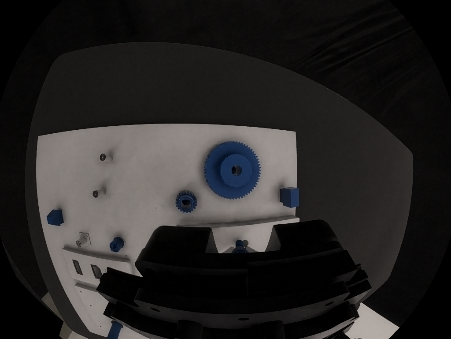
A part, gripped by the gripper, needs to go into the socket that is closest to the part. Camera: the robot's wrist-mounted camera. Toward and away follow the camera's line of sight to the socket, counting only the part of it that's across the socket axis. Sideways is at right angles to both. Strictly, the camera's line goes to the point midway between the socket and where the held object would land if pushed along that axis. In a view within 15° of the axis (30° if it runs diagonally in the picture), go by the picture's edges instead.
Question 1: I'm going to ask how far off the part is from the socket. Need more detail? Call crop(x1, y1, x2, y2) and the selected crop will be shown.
crop(190, 190, 290, 290)
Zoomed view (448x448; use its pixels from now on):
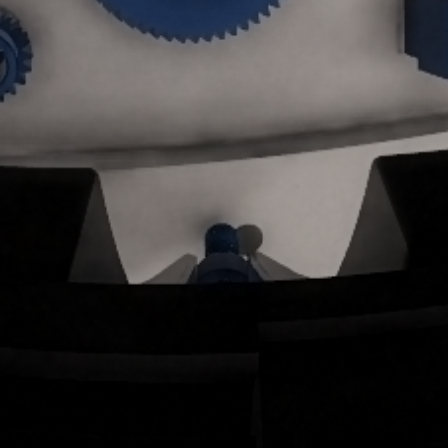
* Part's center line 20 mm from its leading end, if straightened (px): [247, 273]
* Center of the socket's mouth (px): [246, 240]
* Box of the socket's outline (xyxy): [229, 224, 262, 255]
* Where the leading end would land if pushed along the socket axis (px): [217, 231]
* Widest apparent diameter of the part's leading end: 34 px
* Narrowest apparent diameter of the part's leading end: 29 px
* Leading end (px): [221, 237]

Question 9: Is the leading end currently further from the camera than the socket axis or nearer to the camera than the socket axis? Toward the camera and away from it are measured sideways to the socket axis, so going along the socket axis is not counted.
Nearer

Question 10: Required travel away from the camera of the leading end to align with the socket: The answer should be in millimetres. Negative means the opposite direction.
7
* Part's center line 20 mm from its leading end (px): [223, 275]
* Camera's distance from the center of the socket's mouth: 19.1 cm

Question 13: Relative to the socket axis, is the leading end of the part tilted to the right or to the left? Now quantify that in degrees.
Right, 13°

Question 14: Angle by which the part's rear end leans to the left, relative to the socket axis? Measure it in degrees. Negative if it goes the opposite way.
13
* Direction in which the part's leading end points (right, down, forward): [0.06, 0.00, 1.00]
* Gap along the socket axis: 3 mm
